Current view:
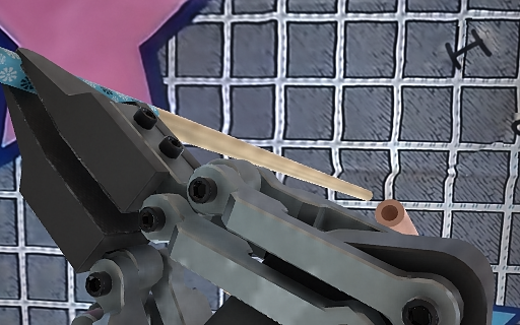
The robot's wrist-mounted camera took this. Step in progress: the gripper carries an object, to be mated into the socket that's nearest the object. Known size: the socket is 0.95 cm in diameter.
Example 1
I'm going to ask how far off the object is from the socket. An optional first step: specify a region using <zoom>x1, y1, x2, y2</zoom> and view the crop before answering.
<zoom>320, 140, 430, 250</zoom>
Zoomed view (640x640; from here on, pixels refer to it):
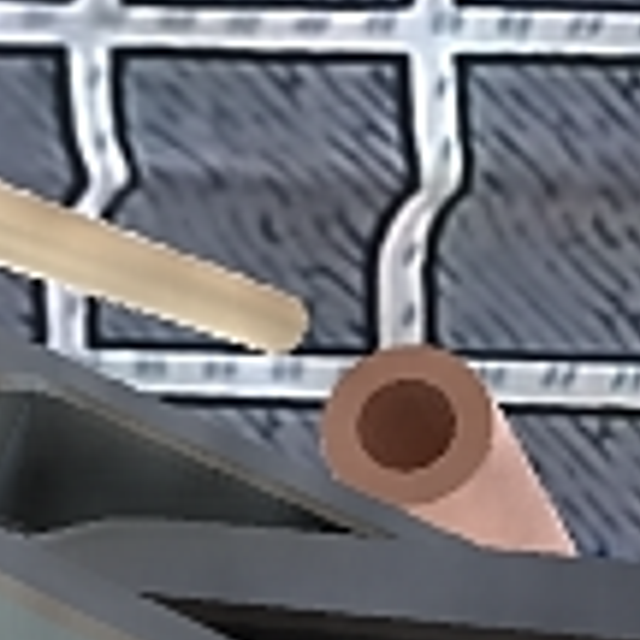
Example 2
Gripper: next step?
Swing the object's back end 14 degrees right and 10 degrees up in the image, pivoting on its leading end. Move the object 7.1 mm right and 4.4 mm down in the image. Then guide it straight in.
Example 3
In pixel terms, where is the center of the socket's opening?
(406, 424)
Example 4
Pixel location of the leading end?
(284, 325)
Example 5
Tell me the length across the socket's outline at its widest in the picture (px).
101 px
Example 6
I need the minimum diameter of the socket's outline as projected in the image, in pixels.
92 px
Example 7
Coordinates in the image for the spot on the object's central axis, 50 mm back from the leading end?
(9, 227)
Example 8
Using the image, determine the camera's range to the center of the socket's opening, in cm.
31.9 cm
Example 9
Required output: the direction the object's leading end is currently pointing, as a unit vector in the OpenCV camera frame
[0.60, 0.21, 0.77]
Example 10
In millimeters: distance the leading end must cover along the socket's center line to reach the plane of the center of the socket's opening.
18.6 mm
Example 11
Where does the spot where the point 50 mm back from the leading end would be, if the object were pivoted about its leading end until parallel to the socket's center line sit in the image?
(133, 99)
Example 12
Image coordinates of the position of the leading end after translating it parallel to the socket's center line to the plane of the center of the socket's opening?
(330, 394)
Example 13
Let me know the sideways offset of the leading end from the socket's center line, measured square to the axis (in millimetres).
8.3 mm
